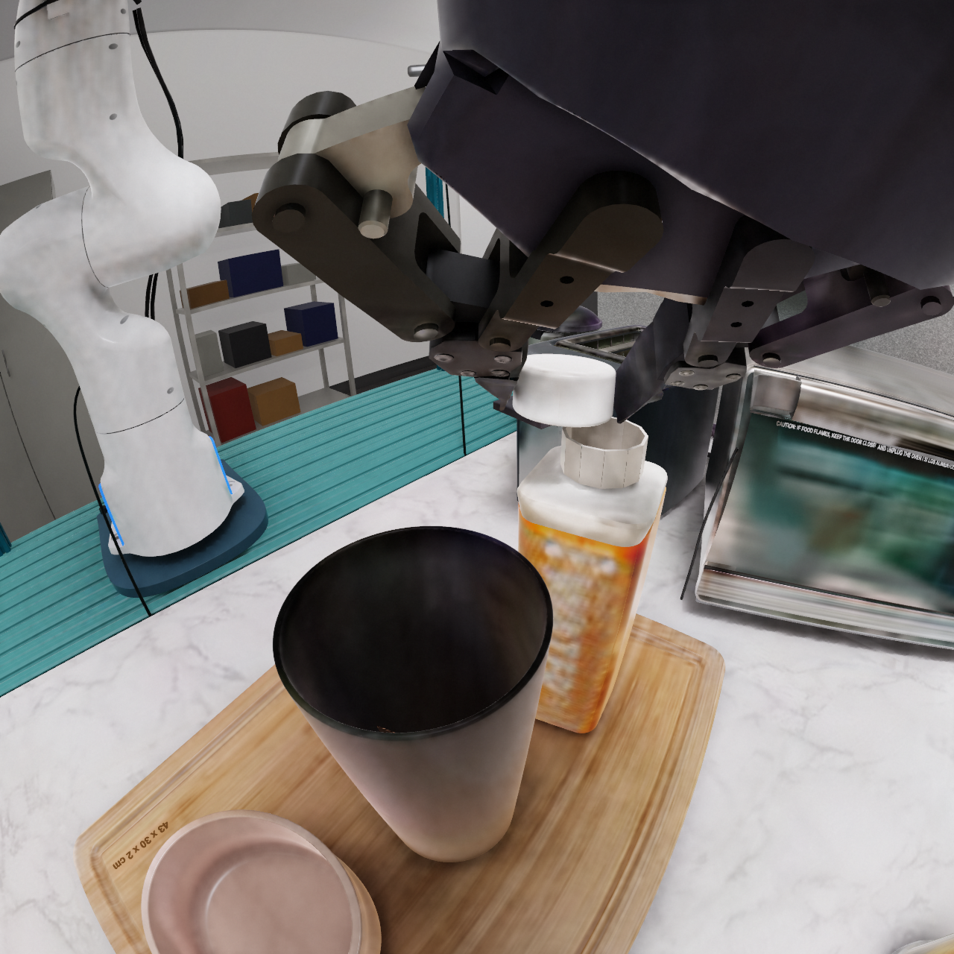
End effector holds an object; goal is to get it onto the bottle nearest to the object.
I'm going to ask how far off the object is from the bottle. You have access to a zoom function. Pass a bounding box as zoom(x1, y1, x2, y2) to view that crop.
zoom(410, 240, 710, 540)
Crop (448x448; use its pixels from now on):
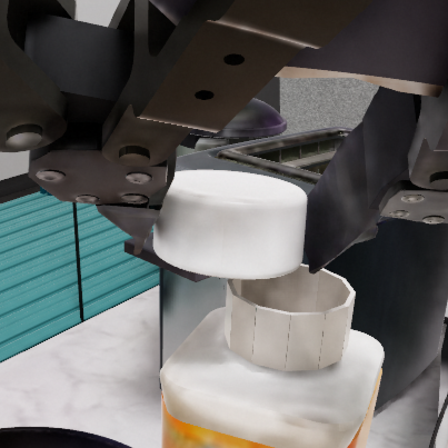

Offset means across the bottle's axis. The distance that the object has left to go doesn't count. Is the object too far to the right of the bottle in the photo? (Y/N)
N

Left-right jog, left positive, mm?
-18.7 mm

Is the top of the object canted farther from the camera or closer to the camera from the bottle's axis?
Farther

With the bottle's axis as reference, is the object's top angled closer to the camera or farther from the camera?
Farther

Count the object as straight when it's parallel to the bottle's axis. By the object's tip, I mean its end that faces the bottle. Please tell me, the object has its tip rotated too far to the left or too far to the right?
Too far to the left.

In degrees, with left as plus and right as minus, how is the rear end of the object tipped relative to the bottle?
-3°

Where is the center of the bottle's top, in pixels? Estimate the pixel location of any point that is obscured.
(291, 286)

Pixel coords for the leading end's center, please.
(227, 255)

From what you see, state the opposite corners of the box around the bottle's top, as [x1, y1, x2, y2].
[227, 262, 354, 315]

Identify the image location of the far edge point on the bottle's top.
(290, 261)

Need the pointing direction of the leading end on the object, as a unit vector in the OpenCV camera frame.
[-0.03, 0.90, 0.44]

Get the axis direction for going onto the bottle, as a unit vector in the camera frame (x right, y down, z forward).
[0.03, 0.87, 0.50]

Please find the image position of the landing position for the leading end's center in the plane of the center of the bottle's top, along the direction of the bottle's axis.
(226, 282)
